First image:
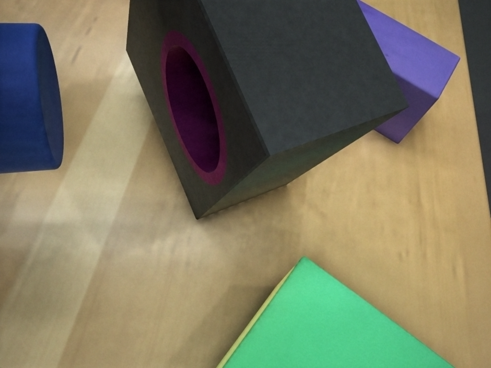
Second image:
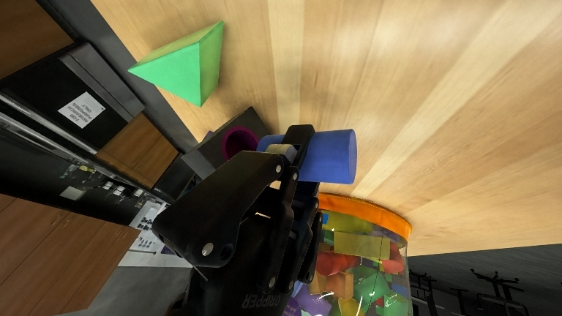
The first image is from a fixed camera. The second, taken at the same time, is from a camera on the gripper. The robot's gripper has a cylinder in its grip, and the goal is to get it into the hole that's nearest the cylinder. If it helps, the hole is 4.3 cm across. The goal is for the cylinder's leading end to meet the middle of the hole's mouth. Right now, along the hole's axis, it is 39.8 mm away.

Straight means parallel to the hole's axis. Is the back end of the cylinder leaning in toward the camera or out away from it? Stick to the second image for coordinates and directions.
away

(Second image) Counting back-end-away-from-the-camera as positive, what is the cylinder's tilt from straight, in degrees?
10 degrees

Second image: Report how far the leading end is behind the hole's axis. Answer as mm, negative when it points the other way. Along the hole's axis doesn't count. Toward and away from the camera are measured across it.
-4

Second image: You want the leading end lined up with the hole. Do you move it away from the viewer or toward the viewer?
Away
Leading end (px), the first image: (52, 99)
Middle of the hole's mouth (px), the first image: (190, 112)
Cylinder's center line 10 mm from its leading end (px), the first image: (13, 100)
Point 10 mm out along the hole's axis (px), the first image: (162, 119)
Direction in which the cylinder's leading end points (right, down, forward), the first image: [0.96, -0.09, 0.27]
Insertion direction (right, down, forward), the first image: [0.87, -0.33, 0.38]
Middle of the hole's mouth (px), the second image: (243, 149)
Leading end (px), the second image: (268, 156)
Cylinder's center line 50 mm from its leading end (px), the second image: (320, 157)
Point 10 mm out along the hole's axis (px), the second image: (248, 147)
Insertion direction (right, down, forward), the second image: [-0.71, 0.15, 0.69]
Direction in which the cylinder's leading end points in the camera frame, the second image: [-0.85, -0.02, 0.52]
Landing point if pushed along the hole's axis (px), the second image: (244, 162)
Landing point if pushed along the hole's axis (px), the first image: (182, 68)
